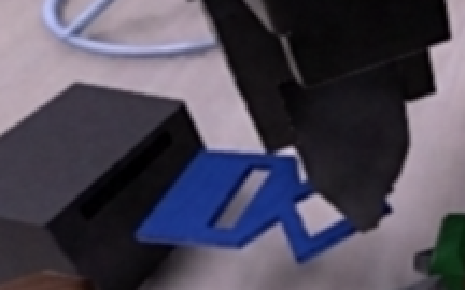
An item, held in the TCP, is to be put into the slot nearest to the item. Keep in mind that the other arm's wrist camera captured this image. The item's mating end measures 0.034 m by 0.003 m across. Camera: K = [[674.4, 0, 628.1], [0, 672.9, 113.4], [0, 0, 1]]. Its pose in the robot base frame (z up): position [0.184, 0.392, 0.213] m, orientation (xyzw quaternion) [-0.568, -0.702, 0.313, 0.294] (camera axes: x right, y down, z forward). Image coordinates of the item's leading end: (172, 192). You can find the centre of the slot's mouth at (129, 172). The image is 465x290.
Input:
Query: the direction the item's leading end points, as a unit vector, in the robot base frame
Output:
[0.00, -0.99, -0.15]
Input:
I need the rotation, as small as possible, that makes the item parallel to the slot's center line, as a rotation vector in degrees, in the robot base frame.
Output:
[-8, 0, 0]
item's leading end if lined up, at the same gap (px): (182, 182)
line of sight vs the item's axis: 45.3 degrees
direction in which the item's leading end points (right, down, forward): [-0.98, -0.04, 0.20]
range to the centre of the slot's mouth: 27.0 cm
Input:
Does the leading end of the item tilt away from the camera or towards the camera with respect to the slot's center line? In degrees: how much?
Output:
away, 6.6 degrees
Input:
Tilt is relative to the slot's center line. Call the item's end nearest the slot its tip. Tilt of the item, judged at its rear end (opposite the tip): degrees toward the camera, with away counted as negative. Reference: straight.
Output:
6.6°
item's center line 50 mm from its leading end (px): (314, 203)
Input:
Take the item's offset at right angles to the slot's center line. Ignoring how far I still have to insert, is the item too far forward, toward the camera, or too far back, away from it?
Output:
It's too far forward.
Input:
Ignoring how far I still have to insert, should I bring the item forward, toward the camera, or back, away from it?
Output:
I should bring it back.
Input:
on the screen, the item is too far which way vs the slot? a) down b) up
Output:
a
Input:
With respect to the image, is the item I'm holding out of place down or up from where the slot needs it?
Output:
down
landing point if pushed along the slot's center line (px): (118, 182)
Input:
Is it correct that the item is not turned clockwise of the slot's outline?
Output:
Yes
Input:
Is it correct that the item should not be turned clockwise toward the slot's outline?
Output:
No
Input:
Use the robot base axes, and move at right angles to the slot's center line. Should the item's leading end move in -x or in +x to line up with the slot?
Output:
-x
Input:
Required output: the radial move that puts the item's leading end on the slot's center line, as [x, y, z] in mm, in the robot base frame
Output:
[-4.6, 0.0, -0.1]
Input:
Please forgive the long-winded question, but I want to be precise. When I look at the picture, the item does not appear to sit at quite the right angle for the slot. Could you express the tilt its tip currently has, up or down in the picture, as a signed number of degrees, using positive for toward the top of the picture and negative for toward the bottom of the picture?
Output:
-5.2°
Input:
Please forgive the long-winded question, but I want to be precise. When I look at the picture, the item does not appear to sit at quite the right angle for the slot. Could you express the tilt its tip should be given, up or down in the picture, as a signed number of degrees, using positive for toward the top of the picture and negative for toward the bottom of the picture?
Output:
+5.2°
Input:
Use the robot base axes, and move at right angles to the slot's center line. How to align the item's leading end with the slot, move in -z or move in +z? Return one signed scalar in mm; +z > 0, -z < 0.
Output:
-0.1
